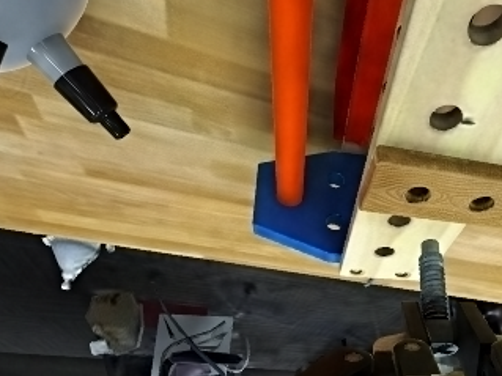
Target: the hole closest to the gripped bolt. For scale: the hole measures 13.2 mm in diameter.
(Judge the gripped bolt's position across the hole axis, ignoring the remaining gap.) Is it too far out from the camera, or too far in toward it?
Too far in toward the camera, 8.5 mm.
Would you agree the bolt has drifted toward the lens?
Yes
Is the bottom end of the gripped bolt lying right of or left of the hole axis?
right
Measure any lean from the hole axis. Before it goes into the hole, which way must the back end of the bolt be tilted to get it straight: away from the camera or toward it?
The back end must be tilted 5° away from the camera.
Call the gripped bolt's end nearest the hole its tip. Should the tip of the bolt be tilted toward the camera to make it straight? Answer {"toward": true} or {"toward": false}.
{"toward": true}
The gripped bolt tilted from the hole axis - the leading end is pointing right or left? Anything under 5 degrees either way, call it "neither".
neither
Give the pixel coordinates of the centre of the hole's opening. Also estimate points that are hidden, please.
(417,195)
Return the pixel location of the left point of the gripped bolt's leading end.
(420,244)
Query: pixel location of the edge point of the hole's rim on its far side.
(418,203)
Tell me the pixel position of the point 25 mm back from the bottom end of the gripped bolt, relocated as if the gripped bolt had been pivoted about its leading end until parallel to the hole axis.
(433,293)
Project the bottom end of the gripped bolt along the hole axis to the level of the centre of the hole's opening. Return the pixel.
(425,184)
